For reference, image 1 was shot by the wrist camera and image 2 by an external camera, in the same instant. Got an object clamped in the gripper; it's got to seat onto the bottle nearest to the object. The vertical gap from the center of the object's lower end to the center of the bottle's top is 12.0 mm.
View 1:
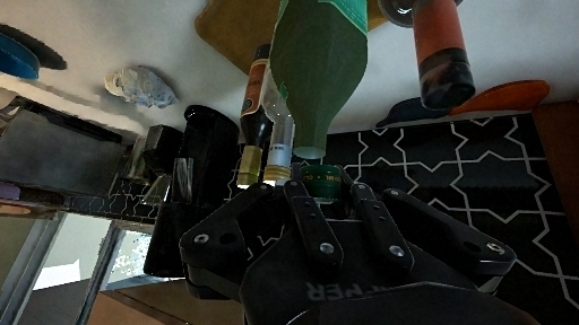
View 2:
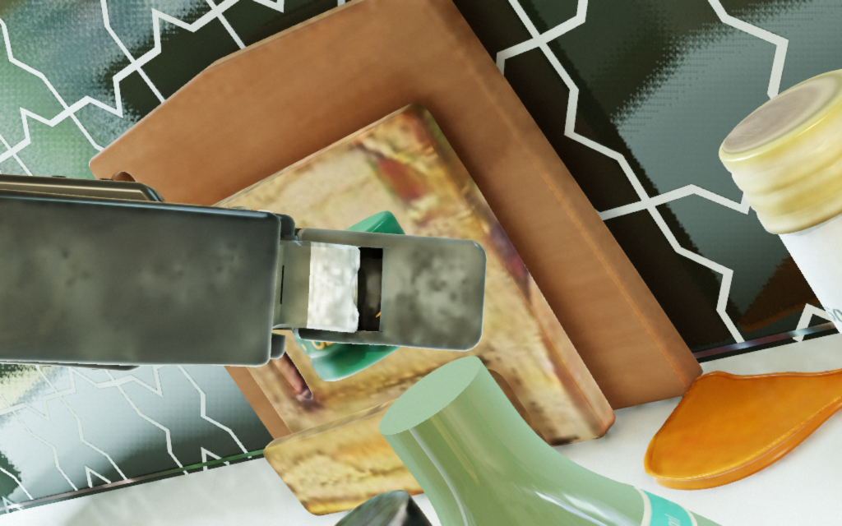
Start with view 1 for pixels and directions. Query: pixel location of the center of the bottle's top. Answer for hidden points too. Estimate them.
(309, 153)
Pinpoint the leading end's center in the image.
(319, 169)
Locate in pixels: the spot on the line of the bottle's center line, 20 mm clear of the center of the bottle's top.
(306, 177)
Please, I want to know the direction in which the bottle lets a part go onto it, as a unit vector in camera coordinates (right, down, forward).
[0.11, -0.94, 0.33]
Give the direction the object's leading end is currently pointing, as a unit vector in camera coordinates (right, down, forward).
[0.04, -0.96, 0.26]
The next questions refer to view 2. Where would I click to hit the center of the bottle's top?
(429, 394)
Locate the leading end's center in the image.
(385, 342)
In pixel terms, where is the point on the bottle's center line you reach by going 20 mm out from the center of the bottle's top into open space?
(373, 317)
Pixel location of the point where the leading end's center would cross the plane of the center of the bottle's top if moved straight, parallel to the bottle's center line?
(418, 386)
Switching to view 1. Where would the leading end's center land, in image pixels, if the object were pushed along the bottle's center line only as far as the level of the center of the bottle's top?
(320, 154)
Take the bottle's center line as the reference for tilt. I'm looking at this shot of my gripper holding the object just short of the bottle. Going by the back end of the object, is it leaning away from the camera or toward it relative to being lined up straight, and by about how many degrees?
Away from the camera, 4.3°
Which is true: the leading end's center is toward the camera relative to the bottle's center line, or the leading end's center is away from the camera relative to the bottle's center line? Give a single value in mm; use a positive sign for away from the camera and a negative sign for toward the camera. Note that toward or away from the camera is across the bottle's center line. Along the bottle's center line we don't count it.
2
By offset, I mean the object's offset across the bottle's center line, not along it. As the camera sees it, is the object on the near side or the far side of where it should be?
the far side
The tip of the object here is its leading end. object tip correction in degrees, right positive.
3.7
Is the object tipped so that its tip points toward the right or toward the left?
Its tip points toward the left.
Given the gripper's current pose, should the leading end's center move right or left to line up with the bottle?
Left
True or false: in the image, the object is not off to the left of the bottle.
True
